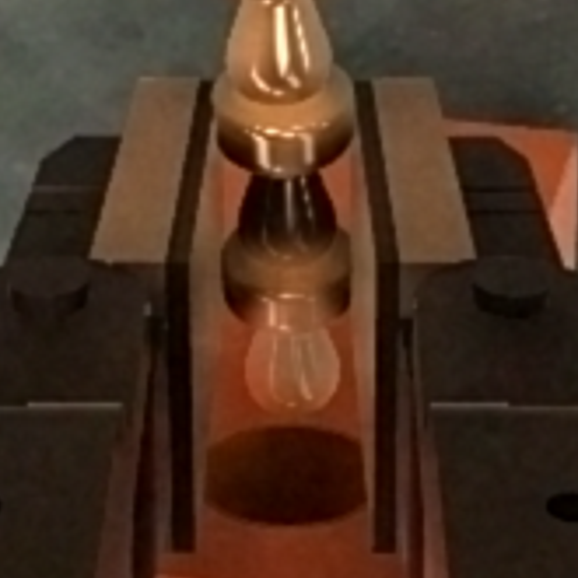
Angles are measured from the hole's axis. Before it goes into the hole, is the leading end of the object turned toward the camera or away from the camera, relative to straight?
away
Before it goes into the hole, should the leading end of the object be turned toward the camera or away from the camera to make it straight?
toward
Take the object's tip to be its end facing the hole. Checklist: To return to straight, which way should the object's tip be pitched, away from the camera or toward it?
The tip should be pitched 14° toward the camera.
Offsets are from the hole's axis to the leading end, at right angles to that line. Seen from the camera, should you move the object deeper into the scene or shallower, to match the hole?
Shallower
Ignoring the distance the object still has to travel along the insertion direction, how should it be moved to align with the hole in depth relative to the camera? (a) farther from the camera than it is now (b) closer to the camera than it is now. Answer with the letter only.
b
